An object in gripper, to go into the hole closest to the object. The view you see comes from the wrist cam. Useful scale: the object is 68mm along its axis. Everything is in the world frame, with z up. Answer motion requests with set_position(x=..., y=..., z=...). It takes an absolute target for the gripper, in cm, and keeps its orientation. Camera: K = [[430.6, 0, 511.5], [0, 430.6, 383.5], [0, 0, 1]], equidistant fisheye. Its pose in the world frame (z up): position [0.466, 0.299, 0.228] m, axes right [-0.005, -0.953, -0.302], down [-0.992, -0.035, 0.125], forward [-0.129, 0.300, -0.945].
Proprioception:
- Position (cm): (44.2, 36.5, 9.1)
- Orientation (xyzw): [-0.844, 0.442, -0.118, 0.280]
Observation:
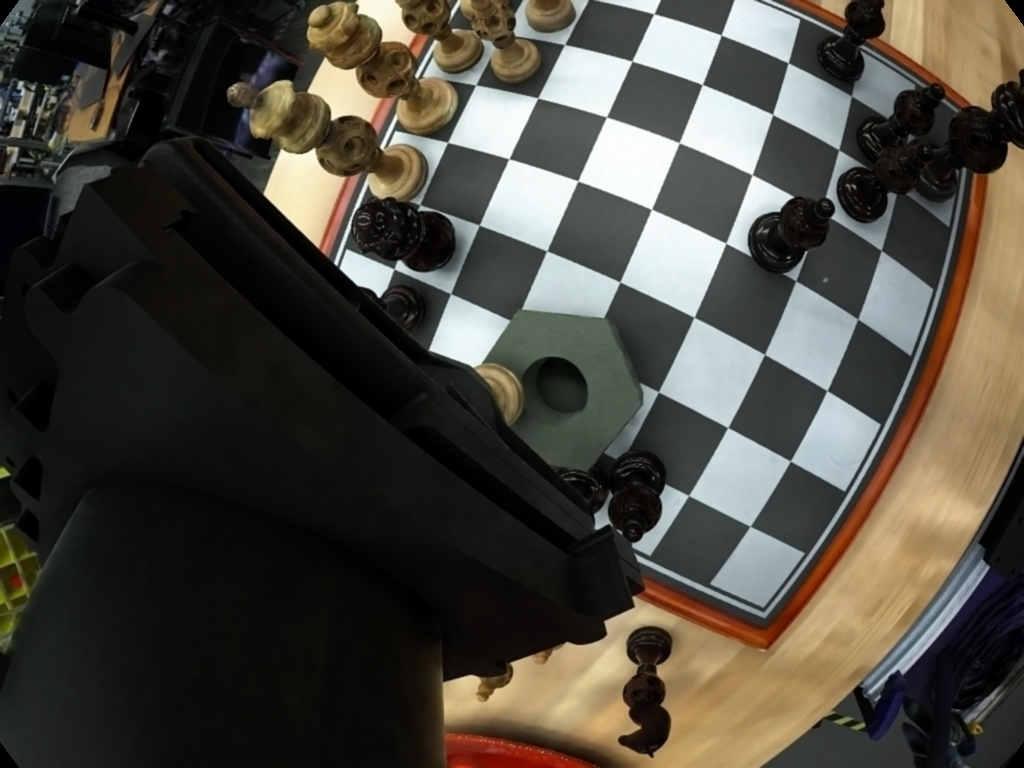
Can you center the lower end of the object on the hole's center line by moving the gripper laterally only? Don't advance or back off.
set_position(x=44.4, y=34.0, z=9.1)
